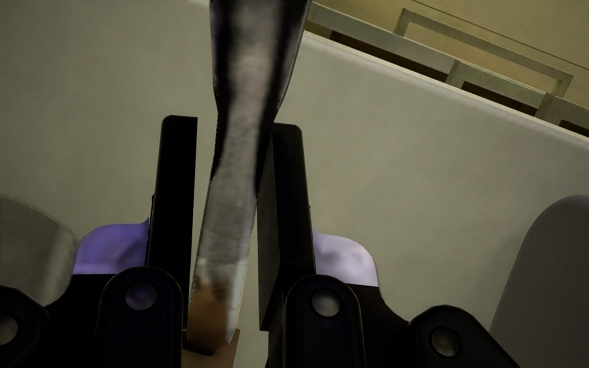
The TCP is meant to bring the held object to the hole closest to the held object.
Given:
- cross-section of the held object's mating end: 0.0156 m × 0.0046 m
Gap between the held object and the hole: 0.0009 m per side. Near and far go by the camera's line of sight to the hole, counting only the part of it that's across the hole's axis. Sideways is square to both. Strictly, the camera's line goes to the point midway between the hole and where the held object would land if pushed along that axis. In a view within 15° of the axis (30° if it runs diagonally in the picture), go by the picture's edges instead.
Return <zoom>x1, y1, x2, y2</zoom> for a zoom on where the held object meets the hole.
<zoom>110, 168, 310, 368</zoom>
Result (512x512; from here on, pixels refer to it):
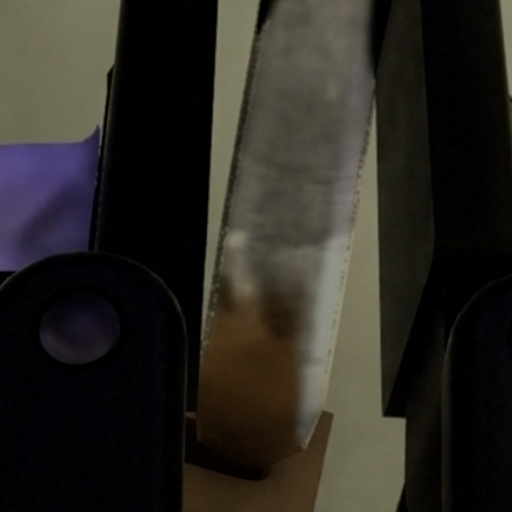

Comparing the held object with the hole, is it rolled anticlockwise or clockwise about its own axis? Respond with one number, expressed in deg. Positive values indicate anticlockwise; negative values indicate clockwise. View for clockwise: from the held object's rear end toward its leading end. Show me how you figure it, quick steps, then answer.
Across its leading end, its midline runs from (218, 453) to (279, 458)
Matched to the hole, that would run from (219, 449) to (279, 462)
So it's rolled about 8° anticlockwise
Answer: 8

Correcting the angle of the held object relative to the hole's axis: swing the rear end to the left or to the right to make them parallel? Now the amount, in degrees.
Right, 9 degrees

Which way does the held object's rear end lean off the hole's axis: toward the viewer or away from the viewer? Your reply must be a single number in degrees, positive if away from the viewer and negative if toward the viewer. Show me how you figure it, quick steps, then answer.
Leading end at (249, 456)
50 mm back along its center line: (280, 262)
If it were straight, that would be at (366, 253)
The difference has a component of 43.8 px toward the viewer
At about 7.66 px/mm, that's 43.8 / 7.66 = 5.7 mm
Its rear end leans asin(5.7 / 50) = 7° that way, so its leading end points away from the viewer
Answer: -7

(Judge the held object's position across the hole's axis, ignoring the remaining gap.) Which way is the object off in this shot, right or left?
It's off to the right.

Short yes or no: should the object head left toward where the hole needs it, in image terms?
Yes

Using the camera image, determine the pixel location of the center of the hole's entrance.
(208, 446)

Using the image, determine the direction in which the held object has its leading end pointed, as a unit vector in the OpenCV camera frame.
[-0.17, 0.61, 0.77]

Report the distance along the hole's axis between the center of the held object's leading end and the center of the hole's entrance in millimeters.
1.1 mm

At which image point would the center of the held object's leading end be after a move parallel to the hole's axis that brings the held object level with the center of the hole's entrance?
(247, 459)

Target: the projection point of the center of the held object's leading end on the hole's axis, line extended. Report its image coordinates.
(210, 442)
